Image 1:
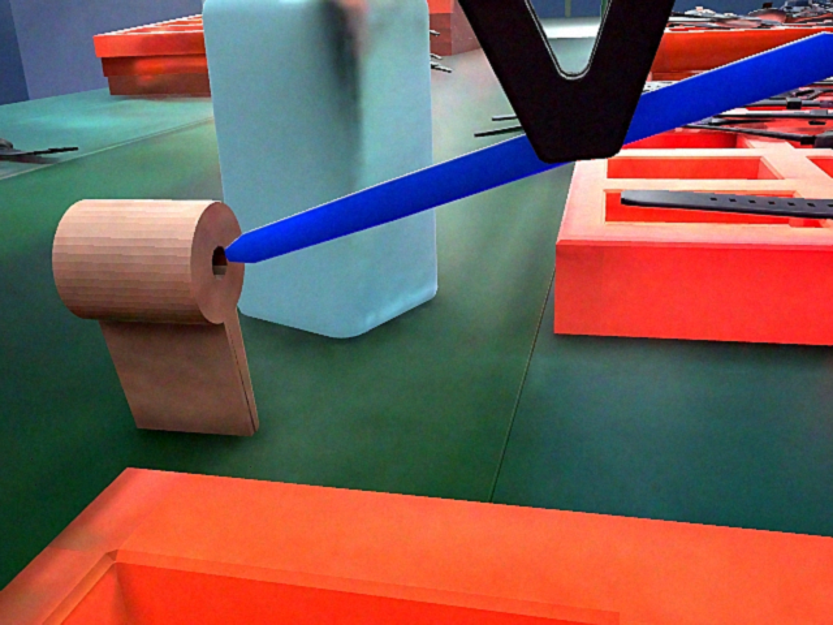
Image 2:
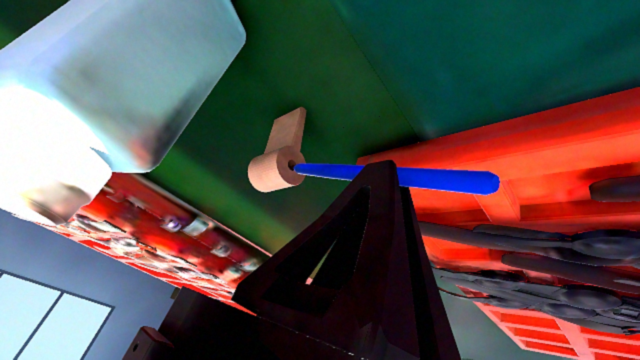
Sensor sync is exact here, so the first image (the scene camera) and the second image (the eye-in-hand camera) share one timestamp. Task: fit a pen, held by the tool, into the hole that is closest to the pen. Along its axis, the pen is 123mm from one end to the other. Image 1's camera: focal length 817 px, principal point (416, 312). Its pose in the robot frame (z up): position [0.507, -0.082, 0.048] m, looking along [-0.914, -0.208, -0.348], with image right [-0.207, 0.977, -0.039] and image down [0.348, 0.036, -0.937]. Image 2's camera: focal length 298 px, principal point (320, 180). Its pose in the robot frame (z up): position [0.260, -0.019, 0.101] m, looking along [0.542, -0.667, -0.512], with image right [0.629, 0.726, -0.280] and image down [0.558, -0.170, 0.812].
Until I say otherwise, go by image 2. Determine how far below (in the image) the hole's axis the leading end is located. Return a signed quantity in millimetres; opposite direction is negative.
2.6
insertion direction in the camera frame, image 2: [-0.73, 0.17, 0.67]
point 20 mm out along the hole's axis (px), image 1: (307, 265)
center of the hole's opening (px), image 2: (292, 165)
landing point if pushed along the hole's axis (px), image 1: (215, 254)
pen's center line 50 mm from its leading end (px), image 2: (345, 172)
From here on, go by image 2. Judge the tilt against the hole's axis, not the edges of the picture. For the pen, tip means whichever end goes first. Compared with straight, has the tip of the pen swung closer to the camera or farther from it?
farther
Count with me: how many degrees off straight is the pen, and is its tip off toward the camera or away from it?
15 degrees, away from the camera.
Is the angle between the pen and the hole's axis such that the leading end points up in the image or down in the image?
up
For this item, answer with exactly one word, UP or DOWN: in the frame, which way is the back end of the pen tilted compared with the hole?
DOWN
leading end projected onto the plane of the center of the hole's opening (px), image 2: (292, 169)
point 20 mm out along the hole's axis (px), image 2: (313, 158)
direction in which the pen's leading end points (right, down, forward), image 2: [-0.58, -0.07, 0.81]
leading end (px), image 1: (228, 255)
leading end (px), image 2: (295, 168)
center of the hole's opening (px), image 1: (219, 262)
